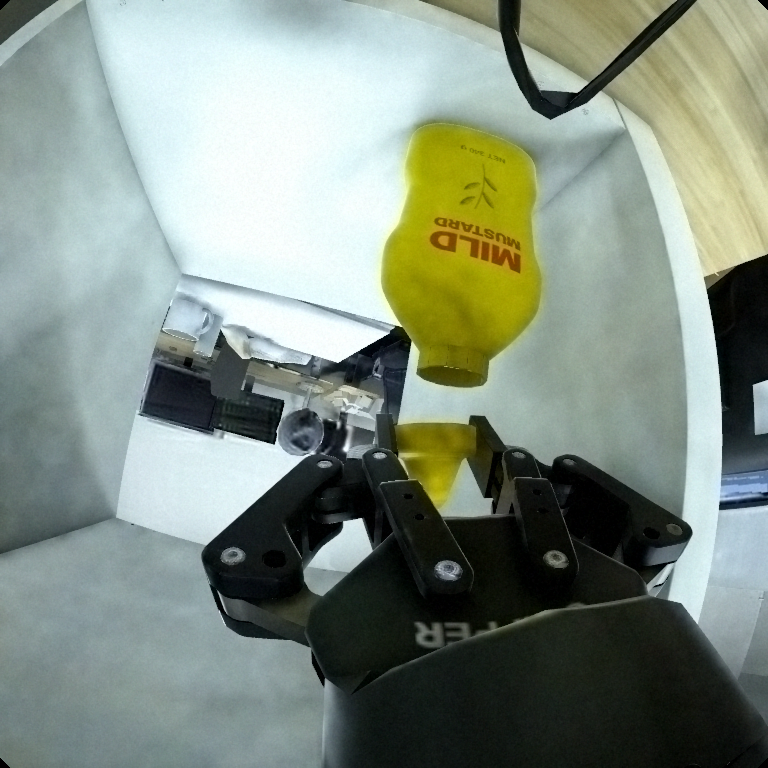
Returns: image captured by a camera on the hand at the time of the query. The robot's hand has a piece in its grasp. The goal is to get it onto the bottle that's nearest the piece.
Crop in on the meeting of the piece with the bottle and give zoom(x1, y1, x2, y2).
zoom(350, 280, 570, 500)
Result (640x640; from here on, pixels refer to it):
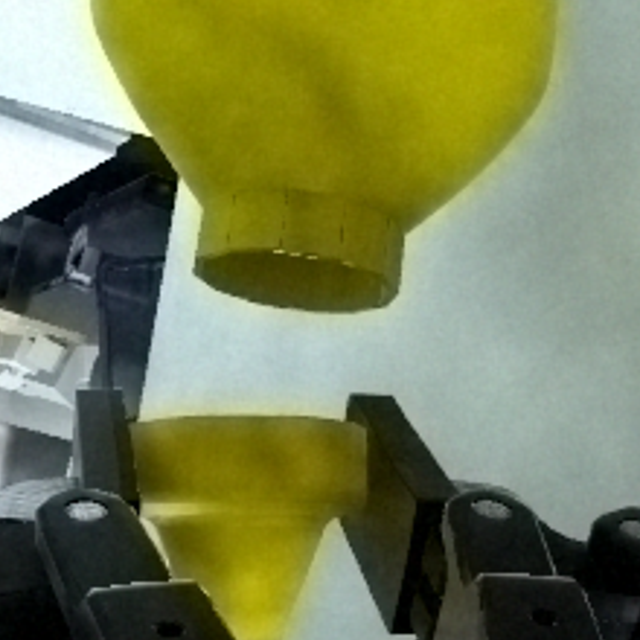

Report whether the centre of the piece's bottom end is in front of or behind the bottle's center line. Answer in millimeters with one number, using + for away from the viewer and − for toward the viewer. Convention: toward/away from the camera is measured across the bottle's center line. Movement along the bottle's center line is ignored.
2.1

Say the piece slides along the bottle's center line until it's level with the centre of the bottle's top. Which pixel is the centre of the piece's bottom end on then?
(262,283)

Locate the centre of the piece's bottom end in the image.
(240,433)

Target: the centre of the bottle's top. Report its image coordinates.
(294,283)

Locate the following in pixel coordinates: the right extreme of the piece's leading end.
(365,431)

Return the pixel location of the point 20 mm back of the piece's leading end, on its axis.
(240,565)

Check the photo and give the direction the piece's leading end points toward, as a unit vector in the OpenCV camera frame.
[0.02, -0.97, 0.26]

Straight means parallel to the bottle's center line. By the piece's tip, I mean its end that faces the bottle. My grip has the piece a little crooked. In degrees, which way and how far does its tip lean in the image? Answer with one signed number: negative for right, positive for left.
9°

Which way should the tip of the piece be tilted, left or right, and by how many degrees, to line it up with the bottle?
Right, 9 degrees
